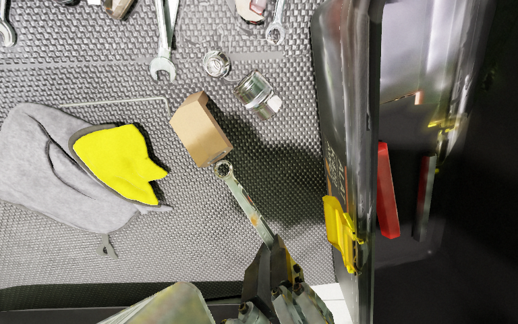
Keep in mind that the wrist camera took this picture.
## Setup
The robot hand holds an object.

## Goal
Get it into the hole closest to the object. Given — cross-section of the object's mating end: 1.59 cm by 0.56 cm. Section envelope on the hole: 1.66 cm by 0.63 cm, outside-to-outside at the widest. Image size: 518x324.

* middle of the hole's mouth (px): (216, 157)
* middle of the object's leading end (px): (218, 161)
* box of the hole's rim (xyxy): [208, 151, 225, 163]
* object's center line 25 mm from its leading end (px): (234, 187)
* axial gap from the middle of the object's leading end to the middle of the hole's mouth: 3 mm
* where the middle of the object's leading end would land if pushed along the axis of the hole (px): (216, 158)
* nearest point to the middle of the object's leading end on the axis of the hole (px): (218, 160)

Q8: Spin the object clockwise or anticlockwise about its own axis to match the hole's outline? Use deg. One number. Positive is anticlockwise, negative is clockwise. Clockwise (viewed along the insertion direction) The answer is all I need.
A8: +9

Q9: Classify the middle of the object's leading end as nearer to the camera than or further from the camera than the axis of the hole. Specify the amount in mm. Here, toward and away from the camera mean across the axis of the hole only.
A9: Unclear from this view: somewhere between 5 mm nearer and 12 mm further. I'd look again from closer, or from another side.

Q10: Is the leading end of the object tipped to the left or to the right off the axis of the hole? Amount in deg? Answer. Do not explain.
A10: 1 degree right
